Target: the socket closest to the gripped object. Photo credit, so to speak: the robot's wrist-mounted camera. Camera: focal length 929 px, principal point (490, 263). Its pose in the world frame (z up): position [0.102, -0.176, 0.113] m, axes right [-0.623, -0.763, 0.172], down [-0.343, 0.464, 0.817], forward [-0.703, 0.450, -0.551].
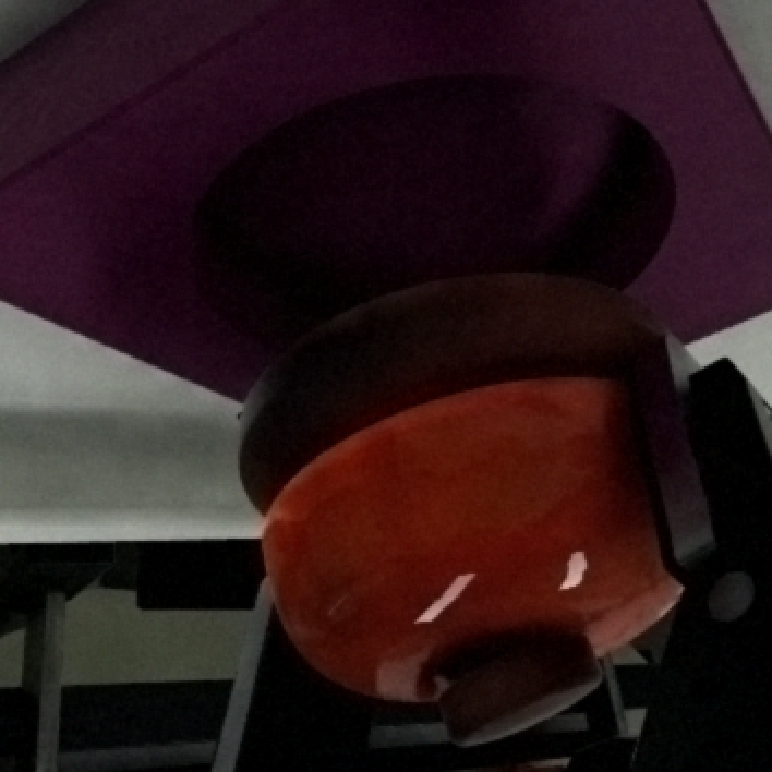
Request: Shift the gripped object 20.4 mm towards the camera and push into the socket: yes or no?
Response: No. Tilt the gripped object's rear end 7 deg away from the camera, pivoting on its leading end. Then make that move, and push it straight in.
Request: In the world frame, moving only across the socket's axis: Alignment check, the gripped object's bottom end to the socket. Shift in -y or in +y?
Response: -y
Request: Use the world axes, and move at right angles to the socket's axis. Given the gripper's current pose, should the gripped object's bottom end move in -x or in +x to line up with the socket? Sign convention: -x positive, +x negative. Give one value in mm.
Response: -16.2
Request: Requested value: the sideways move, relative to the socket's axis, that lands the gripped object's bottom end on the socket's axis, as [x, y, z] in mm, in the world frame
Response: [16.2, -12.4, 0.0]
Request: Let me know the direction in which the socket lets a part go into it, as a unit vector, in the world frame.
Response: [0.00, 0.00, -1.00]
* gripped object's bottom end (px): (466, 418)
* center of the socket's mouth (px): (440, 251)
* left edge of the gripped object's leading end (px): (246, 463)
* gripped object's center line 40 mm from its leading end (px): (517, 668)
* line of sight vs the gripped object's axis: 58 deg
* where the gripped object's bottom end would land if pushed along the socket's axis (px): (448, 318)
